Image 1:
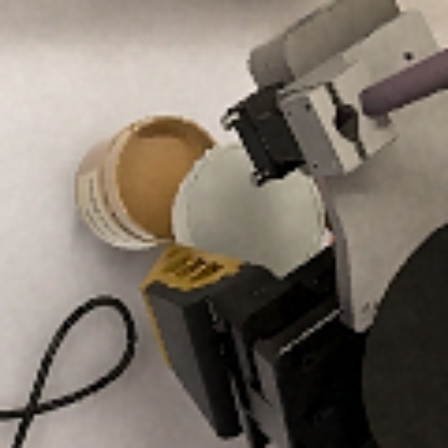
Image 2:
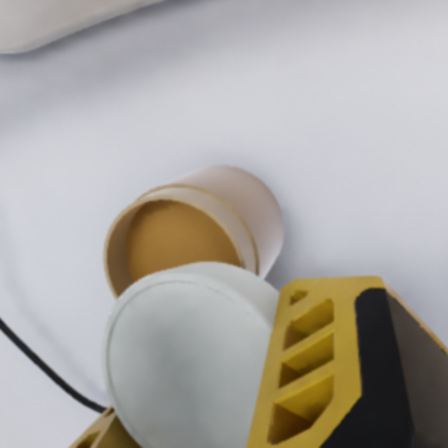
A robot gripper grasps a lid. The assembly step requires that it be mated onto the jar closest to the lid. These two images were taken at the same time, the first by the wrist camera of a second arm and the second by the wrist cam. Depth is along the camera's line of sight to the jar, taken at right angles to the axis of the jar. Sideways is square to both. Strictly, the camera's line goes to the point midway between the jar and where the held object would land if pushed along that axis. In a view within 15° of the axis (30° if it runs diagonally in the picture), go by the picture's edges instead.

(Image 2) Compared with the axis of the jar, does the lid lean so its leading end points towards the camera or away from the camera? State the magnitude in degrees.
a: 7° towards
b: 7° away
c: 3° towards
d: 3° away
d
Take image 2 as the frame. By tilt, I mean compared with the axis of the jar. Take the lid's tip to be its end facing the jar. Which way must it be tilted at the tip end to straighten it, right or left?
left
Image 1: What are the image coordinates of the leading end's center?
(243,223)
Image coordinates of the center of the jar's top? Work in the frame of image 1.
(172,177)
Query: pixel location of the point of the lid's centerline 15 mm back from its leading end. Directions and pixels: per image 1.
(255,211)
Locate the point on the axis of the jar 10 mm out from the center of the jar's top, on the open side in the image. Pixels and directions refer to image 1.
(181,175)
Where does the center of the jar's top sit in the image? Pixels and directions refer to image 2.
(170,272)
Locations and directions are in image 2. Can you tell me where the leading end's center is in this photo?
(215,364)
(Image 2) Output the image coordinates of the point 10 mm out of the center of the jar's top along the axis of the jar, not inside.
(156,284)
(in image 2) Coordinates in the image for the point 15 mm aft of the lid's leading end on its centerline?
(186,384)
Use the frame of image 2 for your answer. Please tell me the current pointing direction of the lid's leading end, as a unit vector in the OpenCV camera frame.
[0.46, -0.15, 0.88]
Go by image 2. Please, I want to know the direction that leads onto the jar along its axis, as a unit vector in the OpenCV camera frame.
[0.31, -0.35, 0.88]
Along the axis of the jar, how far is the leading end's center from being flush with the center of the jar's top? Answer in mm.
23 mm
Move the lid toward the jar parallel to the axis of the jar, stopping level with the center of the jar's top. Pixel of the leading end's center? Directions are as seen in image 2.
(239,324)
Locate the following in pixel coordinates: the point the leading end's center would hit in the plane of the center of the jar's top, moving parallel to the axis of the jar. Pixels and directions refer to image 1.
(218,226)
